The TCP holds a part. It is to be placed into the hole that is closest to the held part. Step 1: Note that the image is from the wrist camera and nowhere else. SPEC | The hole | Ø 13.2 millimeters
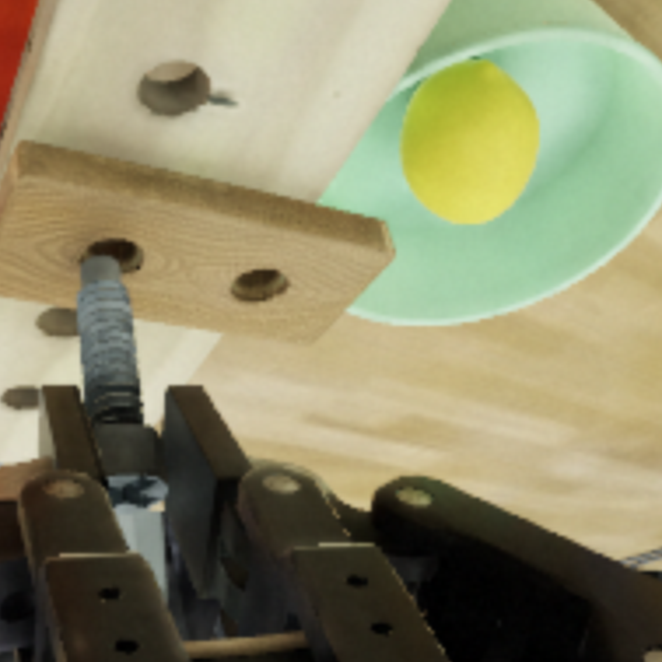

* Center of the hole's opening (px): (112, 259)
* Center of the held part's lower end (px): (99, 266)
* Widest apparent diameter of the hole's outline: 62 px
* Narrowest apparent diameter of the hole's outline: 38 px
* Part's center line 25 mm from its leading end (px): (110, 367)
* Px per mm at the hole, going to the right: 4.7
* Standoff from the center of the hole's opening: 3 mm
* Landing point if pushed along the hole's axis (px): (98, 254)
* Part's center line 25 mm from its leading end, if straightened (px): (107, 369)
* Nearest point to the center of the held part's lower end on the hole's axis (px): (113, 271)
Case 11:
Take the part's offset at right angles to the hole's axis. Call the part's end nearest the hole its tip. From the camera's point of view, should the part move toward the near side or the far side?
Toward the far side.
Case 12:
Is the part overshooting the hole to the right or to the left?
left
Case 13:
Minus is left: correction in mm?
3 mm
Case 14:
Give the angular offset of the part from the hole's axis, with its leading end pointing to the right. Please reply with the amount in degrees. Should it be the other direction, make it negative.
-1
